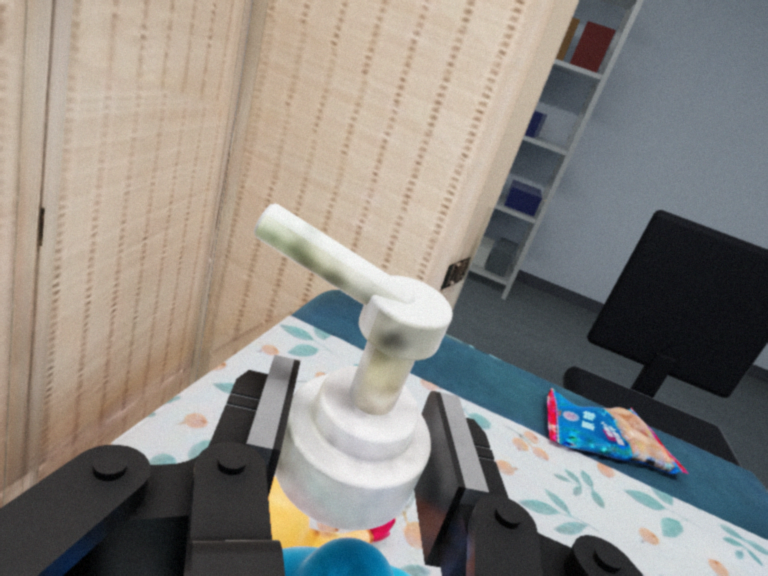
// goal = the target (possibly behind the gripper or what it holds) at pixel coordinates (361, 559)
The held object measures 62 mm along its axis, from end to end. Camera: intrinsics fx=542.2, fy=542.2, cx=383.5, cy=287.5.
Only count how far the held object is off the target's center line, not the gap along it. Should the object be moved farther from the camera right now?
Yes
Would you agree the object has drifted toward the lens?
Yes
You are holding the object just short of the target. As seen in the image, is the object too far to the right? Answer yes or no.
No
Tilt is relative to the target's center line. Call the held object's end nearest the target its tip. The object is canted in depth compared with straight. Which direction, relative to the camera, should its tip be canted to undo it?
Toward the camera
